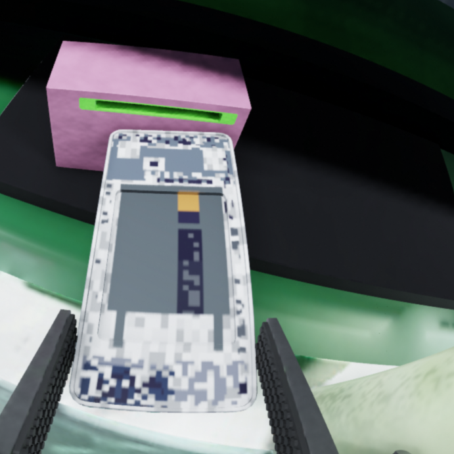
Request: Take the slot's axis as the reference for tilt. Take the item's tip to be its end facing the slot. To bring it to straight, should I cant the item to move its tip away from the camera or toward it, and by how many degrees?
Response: Tip toward the camera, 4°
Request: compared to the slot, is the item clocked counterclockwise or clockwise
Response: counterclockwise
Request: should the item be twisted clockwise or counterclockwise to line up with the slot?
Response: clockwise
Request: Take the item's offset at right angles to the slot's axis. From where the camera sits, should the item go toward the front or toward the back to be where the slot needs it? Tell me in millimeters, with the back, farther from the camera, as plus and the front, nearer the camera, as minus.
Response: -19 mm
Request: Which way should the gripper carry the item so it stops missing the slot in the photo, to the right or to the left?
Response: It should carry it to the left.
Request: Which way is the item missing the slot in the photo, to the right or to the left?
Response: It's missing it to the right.
